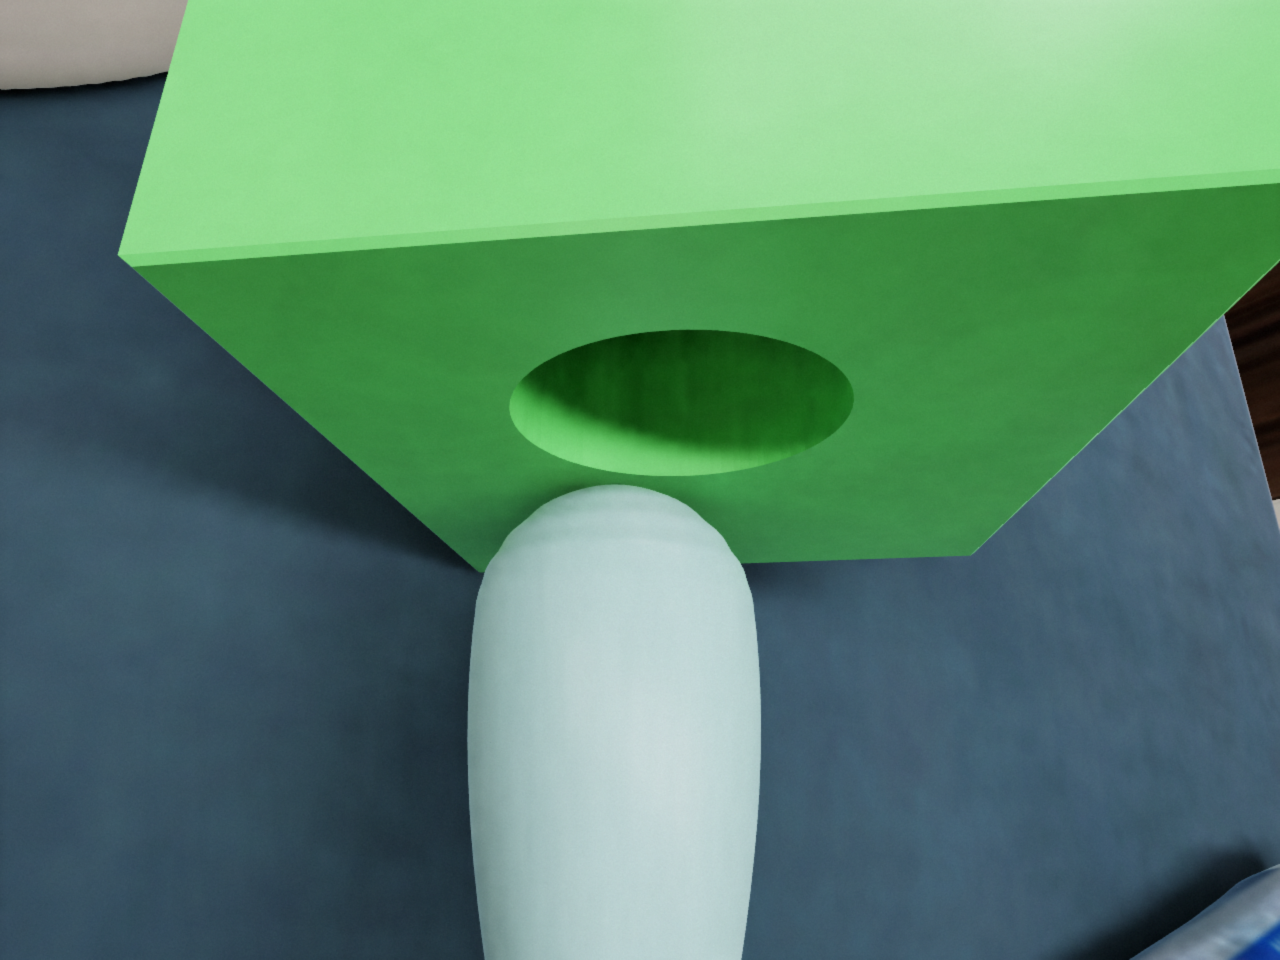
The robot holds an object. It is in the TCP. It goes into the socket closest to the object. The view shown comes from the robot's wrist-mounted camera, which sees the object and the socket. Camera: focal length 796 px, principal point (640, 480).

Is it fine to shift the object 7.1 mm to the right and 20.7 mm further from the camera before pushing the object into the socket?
Not yet. That move goes the wrong way. Shift the object 7.1 mm to the right and 20.7 mm nearer to the camera. Then slide it straight in.
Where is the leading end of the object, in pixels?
(615, 491)
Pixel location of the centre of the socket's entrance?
(680, 416)
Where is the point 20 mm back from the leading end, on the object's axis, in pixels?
(614, 656)
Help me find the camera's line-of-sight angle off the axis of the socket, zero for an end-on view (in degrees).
64.2
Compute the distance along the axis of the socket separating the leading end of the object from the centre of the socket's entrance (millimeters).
0.0
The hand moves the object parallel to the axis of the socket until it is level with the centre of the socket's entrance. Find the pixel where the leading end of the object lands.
(615, 491)
